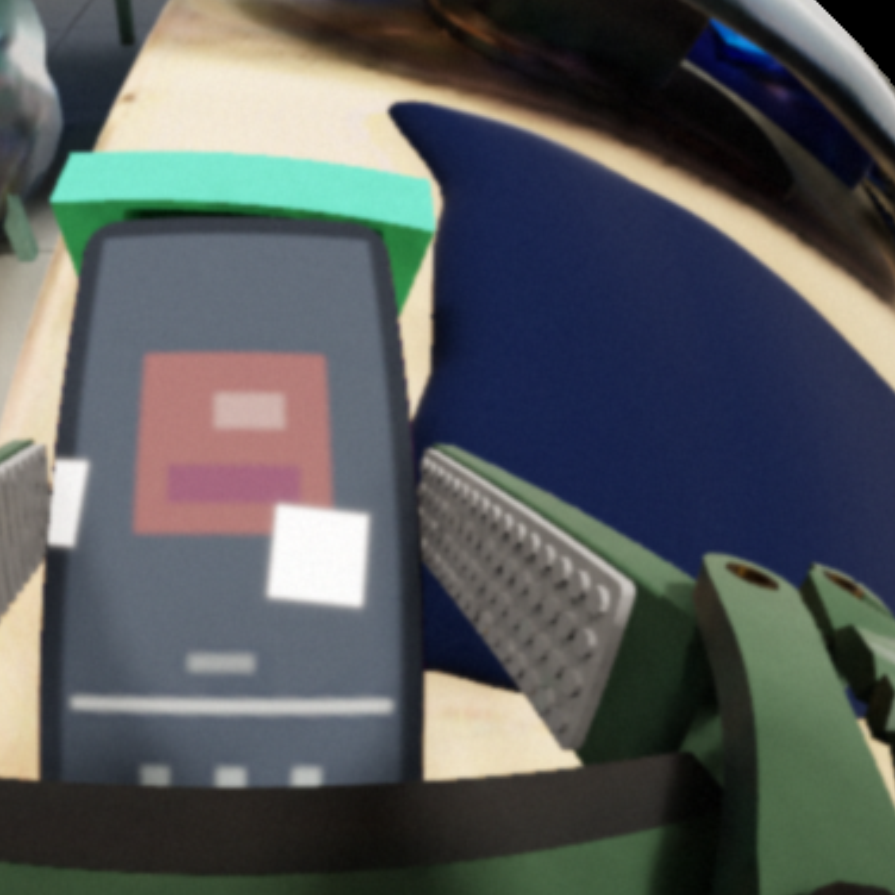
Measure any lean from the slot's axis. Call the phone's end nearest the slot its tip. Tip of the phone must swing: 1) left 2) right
2
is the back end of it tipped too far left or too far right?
right
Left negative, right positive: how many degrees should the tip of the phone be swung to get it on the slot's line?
6.0°
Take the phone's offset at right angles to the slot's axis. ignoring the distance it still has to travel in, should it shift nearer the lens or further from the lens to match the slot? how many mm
further from the lens, 25.0 mm
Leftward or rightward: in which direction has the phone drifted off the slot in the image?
Leftward
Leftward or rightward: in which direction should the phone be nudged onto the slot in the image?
Rightward
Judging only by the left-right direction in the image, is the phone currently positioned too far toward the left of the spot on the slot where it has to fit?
Yes
